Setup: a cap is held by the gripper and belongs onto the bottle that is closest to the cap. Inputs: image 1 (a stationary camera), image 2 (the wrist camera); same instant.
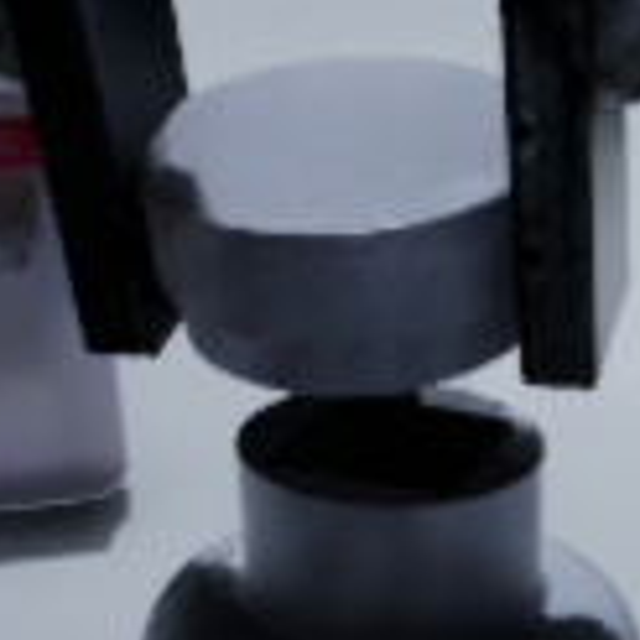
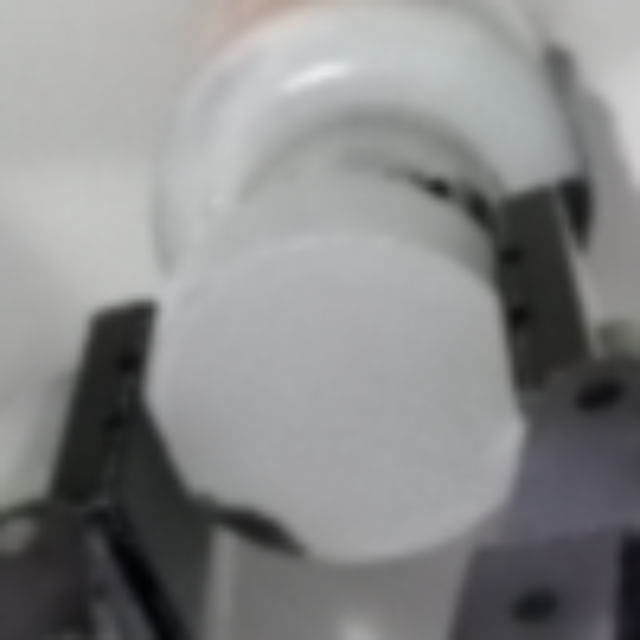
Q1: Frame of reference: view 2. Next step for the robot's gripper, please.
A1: Swing the cap's rear end 9° toward the viewer, pivoting on its leading end. Move the cap 3 mm to the right. Then slide it straight on.

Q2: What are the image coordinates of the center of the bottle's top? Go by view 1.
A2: (391,440)

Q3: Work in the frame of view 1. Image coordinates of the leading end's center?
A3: (365,301)

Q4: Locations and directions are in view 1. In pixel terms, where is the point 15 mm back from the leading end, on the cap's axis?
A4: (347,153)

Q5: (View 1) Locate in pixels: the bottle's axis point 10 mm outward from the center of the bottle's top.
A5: (389,346)

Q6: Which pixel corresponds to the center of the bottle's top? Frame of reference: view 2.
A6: (373,282)

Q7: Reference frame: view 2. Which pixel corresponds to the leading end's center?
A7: (346,324)

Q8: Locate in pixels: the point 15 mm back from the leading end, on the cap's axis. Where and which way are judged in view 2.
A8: (345,402)

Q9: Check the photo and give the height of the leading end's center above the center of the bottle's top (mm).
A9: 14 mm

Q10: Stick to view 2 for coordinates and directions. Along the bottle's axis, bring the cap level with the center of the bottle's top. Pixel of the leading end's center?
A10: (346,279)

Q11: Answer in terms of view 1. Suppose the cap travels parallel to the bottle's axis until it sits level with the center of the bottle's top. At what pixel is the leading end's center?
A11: (369,432)

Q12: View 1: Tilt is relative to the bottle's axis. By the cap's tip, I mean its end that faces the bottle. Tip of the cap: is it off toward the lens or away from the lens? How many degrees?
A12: Away from the lens, 8°

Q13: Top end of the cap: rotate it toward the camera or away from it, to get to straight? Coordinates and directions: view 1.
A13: Away
